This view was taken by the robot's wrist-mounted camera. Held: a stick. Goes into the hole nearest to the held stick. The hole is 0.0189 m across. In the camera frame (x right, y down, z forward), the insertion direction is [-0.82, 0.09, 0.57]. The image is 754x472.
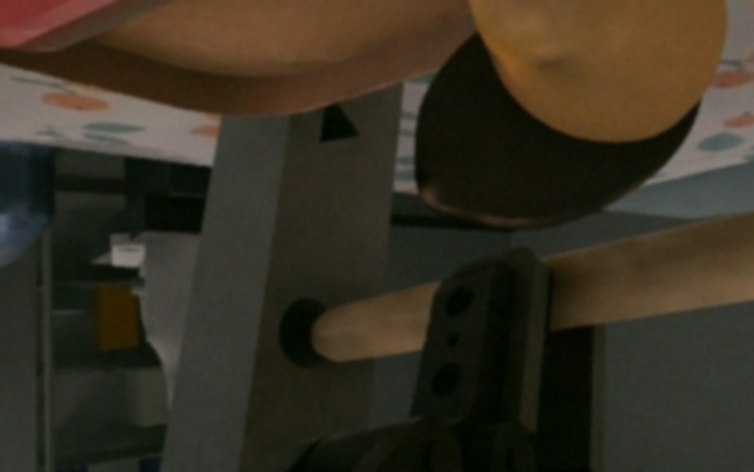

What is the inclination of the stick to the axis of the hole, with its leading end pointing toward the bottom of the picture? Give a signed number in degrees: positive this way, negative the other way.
5
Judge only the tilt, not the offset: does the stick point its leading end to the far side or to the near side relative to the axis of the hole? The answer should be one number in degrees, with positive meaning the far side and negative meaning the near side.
1
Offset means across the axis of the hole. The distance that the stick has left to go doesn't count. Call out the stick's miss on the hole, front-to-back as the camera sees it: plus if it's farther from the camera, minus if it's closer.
+4.5 mm
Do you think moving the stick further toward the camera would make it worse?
No
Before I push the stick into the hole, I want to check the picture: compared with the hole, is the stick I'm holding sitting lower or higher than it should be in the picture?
lower
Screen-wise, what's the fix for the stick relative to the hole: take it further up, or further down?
Take it further up on the screen.
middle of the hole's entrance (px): (309, 333)
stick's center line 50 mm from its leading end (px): (468, 308)
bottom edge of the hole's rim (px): (311, 369)
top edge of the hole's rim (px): (307, 297)
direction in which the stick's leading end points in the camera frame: [-0.80, 0.18, 0.58]
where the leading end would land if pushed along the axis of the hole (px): (322, 337)
